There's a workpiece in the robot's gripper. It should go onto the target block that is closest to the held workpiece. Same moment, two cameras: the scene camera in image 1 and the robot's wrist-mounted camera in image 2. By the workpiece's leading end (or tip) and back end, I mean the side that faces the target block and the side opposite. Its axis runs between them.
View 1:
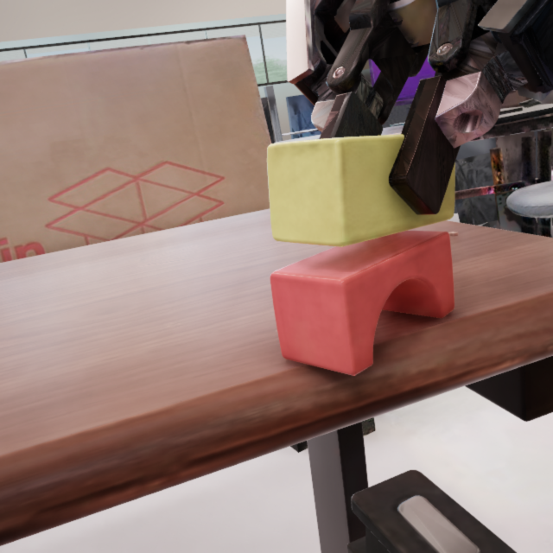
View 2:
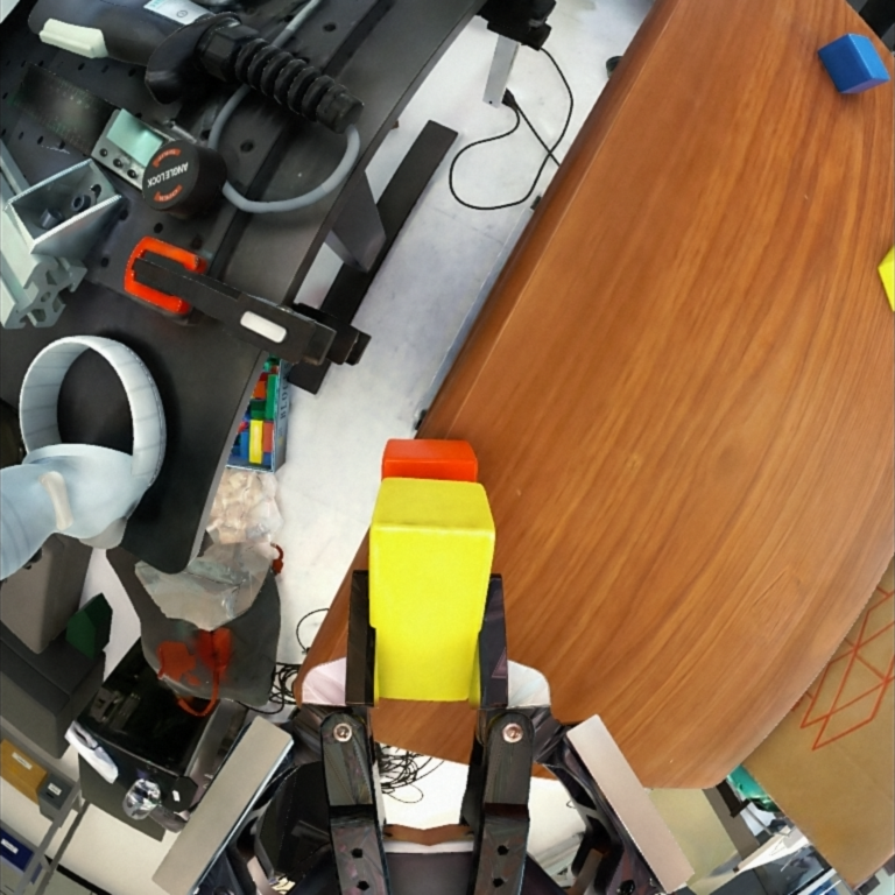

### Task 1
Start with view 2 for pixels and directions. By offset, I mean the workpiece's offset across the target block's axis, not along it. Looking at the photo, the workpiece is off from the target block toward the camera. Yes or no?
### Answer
No
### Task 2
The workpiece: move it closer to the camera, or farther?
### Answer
Closer
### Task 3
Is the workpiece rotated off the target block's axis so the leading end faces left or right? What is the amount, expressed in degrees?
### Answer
right, 1°
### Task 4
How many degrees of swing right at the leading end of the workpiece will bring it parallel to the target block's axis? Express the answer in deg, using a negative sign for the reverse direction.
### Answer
-1
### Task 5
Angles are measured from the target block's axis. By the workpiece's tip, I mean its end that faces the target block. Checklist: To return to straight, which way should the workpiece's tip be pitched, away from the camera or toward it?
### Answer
The tip should be pitched 5° away from the camera.
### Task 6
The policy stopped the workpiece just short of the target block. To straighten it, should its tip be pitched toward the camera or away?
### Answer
Its tip should be pitched away from the camera.
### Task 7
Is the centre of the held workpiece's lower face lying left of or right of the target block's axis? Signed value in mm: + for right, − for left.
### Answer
-0.3
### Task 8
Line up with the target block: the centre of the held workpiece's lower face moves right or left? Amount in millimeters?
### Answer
right, 0.3 mm
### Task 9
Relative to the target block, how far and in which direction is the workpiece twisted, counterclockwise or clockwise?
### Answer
It's twisted 2° clockwise.
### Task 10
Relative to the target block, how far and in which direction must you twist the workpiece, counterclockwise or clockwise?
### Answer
Twist it 2° counterclockwise.
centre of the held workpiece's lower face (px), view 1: [367, 229]
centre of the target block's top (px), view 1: [364, 250]
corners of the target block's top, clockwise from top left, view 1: [267, 272], [378, 228], [451, 229], [344, 280]
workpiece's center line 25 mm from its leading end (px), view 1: [364, 150]
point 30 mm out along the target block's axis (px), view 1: [353, 156]
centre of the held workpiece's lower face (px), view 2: [426, 567]
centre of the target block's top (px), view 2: [426, 549]
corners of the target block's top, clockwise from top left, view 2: [379, 457], [478, 460], [466, 624], [381, 624]
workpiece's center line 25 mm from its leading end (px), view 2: [426, 618]
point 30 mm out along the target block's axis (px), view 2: [429, 600]
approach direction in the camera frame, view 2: [-0.07, -0.23, 0.97]
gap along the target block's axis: 6.1 mm
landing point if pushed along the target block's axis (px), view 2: [426, 558]
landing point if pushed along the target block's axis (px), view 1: [369, 247]
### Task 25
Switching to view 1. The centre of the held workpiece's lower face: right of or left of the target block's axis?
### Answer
right
